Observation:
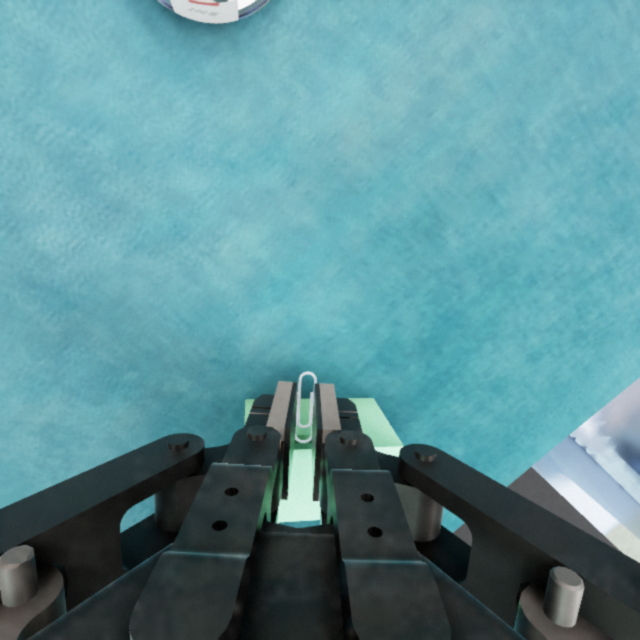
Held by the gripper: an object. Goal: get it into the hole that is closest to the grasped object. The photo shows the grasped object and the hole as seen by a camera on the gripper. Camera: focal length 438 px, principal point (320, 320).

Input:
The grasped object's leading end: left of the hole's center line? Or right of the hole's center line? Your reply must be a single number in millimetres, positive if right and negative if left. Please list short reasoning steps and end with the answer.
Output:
Leading end at (303, 442), hole at (304, 438)
Gap along the axis ≈ 0.6 mm
Pushed straight in, it lands at (303, 444)
Its miss has a component of 0.9 px left
Scale that way ≈ 2.71 px/mm
Offset = 0.9 / 2.71 = 0.3 mm
Answer: -0.3

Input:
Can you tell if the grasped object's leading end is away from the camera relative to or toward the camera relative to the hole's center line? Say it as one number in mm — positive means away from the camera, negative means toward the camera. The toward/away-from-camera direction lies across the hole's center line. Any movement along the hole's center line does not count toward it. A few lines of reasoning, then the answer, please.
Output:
Leading end at (303, 442), hole at (304, 438)
Gap along the axis ≈ 0.6 mm
Pushed straight in, it lands at (303, 444)
Its miss has a component of 5.4 px toward the camera
Scale that way ≈ 1.44 px/mm
Offset = 5.4 / 1.44 = 3.8 mm
Answer: -3.8

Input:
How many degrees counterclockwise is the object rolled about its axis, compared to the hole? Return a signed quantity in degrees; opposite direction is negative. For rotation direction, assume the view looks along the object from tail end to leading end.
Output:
-8

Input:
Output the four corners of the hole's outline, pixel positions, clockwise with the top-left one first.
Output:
(287, 435), (319, 434), (321, 442), (288, 443)

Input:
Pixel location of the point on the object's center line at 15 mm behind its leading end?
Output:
(305, 405)

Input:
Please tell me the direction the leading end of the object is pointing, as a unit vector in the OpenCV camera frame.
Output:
[-0.06, 0.96, 0.27]

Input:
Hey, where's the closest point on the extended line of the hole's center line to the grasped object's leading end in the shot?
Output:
(304, 437)
